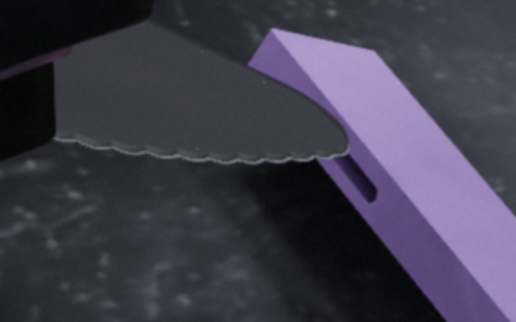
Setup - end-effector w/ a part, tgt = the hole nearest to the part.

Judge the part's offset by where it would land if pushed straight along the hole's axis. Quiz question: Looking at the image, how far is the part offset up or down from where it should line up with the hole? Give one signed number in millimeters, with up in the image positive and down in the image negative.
+6 mm
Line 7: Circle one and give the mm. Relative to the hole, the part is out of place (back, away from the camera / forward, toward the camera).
Forward, toward the camera, 7 mm
